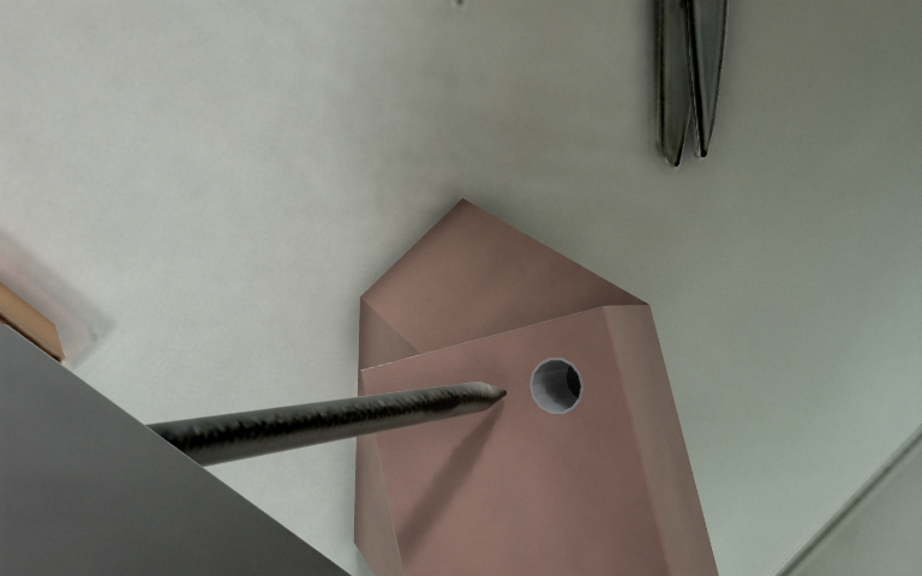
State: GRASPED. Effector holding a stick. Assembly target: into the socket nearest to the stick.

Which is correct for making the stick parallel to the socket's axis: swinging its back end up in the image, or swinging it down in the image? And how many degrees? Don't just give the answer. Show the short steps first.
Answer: Leading end at (504, 392)
50 mm back along its center line: (298, 426)
If it were straight, that would be at (299, 437)
The difference has a component of 10.5 px up in the image
At about 9.47 px/mm, that's 10.5 / 9.47 = 1.1 mm
Its back end leans asin(1.1 / 50) = 1° that way, so its leading end points down in the image
Final answer: 1° down

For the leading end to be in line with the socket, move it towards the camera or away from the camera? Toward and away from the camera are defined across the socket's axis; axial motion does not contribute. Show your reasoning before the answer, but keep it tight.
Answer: Leading end at (504, 392), socket at (556, 385)
Gap along the axis ≈ 2.0 mm
Pushed straight in, it lands at (509, 391)
Its miss has a component of 46.7 px away from the camera
Scale that way ≈ 5.8 px/mm
Offset = 46.7 / 5.8 = 8.1 mm
Final answer: towards
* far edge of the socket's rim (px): (532, 390)
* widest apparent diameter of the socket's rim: 52 px
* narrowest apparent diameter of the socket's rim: 47 px
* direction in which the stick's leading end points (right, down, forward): [0.48, 0.03, 0.88]
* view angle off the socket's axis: 23°
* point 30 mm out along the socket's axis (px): (464, 406)
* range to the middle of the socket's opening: 13.5 cm
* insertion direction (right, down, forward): [0.48, 0.01, 0.88]
